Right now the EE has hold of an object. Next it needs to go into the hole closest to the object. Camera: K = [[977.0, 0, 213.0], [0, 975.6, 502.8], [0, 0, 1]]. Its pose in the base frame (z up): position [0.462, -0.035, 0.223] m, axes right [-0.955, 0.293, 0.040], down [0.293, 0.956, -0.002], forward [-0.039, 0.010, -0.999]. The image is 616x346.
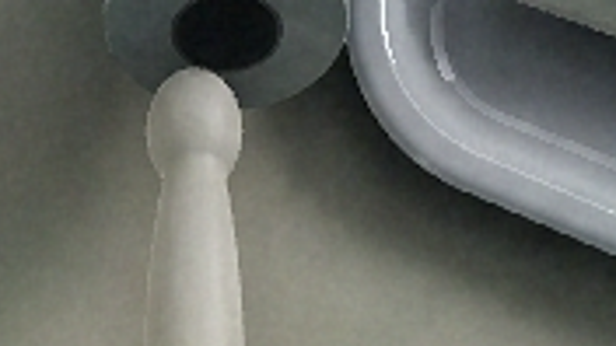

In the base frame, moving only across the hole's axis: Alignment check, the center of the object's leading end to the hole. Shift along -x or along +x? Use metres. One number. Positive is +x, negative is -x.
-0.0049
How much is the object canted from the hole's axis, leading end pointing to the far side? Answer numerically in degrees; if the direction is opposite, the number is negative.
1
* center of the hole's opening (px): (226, 33)
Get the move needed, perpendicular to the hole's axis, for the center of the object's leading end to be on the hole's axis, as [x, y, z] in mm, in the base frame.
[-4.9, 0.0, 5.5]
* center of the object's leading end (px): (194, 77)
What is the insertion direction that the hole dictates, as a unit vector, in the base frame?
[-0.28, -0.92, -0.26]
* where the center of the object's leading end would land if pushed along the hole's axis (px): (194, 60)
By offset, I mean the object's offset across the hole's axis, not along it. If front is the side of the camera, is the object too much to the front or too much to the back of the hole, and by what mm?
Too much to the back, 5.5 mm.
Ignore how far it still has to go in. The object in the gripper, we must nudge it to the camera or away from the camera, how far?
To the camera, 5.5 mm.
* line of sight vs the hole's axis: 49°
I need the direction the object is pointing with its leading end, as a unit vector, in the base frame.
[-0.29, -0.92, -0.27]
